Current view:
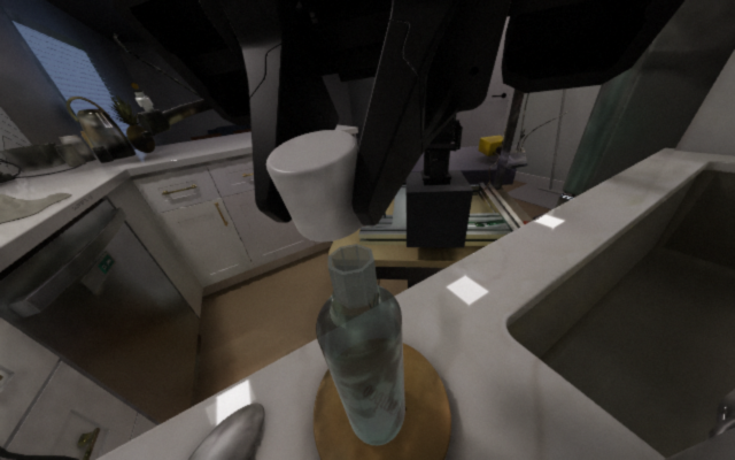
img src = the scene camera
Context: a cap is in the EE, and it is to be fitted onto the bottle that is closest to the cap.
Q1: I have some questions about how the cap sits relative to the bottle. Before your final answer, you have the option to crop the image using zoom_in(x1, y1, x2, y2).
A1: zoom_in(200, 90, 480, 370)
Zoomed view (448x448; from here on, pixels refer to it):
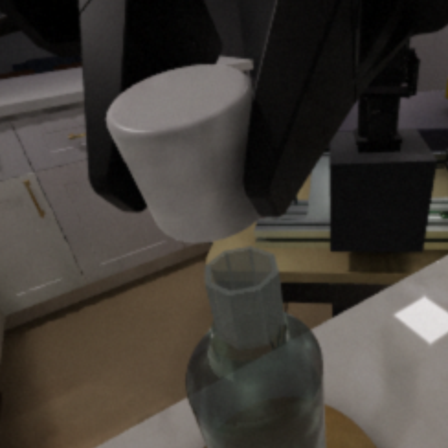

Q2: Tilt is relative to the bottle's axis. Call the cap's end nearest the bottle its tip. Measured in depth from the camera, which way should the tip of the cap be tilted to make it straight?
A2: Toward the camera

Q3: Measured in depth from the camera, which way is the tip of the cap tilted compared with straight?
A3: Away from the camera

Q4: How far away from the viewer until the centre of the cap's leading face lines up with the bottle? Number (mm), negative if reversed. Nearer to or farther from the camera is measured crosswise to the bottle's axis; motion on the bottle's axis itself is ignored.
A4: 3.9

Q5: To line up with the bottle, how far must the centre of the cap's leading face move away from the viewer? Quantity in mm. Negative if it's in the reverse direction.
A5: 3.9

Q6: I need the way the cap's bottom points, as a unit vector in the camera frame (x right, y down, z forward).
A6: [0.15, 0.69, 0.70]

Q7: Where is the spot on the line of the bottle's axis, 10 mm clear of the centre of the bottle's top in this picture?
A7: [234, 232]

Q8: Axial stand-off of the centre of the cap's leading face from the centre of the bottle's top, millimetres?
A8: 20.8 mm

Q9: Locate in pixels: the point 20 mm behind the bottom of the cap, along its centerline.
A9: [179, 100]

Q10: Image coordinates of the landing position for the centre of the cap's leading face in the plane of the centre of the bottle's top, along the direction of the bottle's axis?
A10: [230, 281]

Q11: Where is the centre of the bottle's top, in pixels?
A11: [240, 268]
